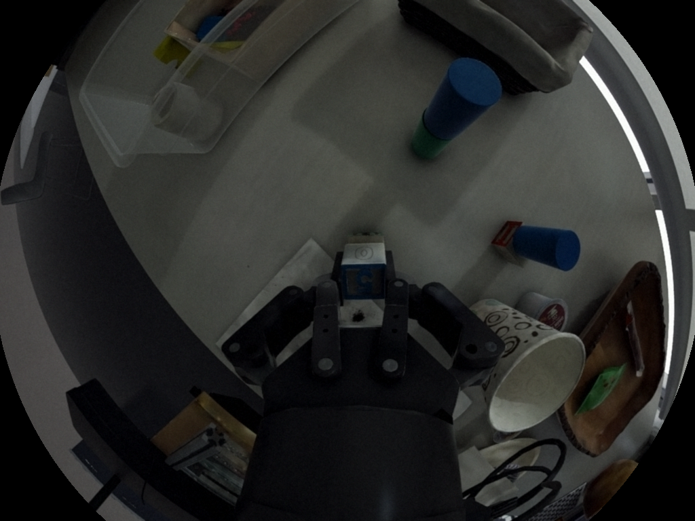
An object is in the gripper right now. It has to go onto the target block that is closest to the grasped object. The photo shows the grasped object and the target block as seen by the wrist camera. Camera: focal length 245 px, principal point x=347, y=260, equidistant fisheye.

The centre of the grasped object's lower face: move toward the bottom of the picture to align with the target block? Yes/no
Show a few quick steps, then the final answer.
Leading end at x=365, y=260, target block at x=366, y=254
Gap along the axis ≈ 8.0 mm
Pushed straight on, it lands at x=365, y=258
Its miss has a component of 4.1 px toward the bottom of the picture
Scale that way ≈ 1.23 px/mm
Offset = 4.1 / 1.23 = 3.3 mm
=> No

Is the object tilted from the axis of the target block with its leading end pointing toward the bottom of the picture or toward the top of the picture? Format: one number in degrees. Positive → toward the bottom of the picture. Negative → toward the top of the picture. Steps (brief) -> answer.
Leading end at x=365, y=260
20 mm back along its center line: x=364, y=275
If it were straight, that would be at x=364, y=265
The difference has a component of 10.2 px toward the bottom of the picture
At about 1.4 px/mm, that's 10.2 / 1.4 = 7.3 mm
Its tail end leans asin(7.3 / 20) = 21° that way, so its leading end points toward the top of the picture
=> -21

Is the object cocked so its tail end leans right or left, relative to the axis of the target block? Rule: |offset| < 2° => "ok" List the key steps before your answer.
Leading end at x=365, y=260
20 mm back along its center line: x=364, y=275
If it were straight, that would be at x=364, y=265
The difference has a component of 0.2 px right
At about 1.44 px/mm, that's 0.2 / 1.44 = 0.1 mm
Its tail end leans asin(0.1 / 20) = 0° that way
=> ok

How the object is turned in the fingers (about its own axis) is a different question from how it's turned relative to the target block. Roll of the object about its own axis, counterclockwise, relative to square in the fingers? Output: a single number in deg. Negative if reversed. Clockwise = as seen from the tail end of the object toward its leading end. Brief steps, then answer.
Across its leading end, its midline runs from x=346, y=260 to x=384, y=259
Square in the fingers, that would run from x=346, y=260 to x=384, y=259
So it's rolled about 0°
=> 0

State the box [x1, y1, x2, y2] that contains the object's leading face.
[344, 242, 384, 276]

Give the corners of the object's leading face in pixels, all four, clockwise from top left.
x=344, y=243, x=384, y=242, x=384, y=275, x=347, y=276

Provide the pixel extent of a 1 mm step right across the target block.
1.2

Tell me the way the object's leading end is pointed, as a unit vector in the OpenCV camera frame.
[0.08, -0.53, 0.85]

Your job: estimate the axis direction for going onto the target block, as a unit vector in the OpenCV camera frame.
[0.09, -0.18, 0.98]
